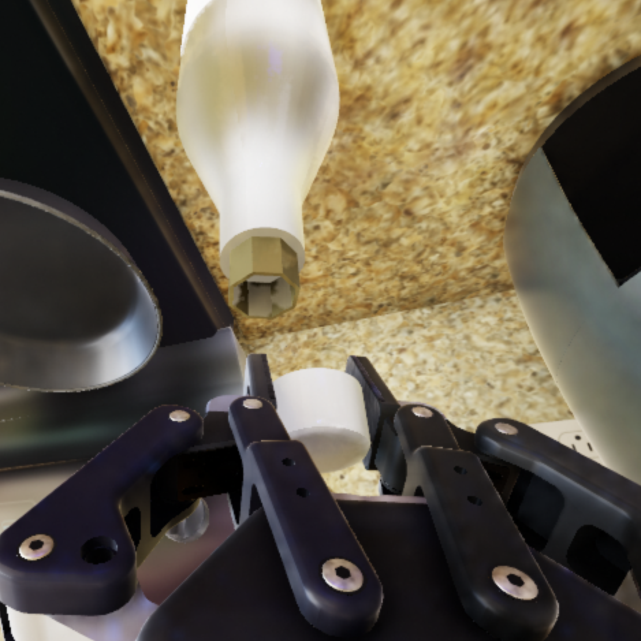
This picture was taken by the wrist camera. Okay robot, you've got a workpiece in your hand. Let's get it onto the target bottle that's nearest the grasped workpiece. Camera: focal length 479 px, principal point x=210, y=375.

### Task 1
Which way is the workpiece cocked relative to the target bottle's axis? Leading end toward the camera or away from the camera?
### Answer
Away
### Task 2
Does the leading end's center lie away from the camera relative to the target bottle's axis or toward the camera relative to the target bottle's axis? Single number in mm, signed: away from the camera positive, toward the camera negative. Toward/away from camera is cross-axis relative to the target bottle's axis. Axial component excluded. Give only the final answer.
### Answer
10.0
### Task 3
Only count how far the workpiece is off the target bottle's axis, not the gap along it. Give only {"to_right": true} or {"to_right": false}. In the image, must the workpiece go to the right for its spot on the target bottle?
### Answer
{"to_right": false}
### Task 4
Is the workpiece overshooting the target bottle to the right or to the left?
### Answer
right
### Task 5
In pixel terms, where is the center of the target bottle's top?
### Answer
x=263, y=297
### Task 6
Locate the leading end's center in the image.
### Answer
x=311, y=397
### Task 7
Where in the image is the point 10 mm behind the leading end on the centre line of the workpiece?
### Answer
x=314, y=424
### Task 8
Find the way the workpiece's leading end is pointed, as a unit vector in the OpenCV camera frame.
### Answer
[0.03, -0.80, 0.59]
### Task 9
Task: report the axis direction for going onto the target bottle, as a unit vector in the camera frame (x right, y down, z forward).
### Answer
[0.03, -0.84, 0.53]
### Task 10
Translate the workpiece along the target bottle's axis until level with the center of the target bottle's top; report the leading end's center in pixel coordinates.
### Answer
x=303, y=312
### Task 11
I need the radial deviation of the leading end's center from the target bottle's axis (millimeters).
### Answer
16.8
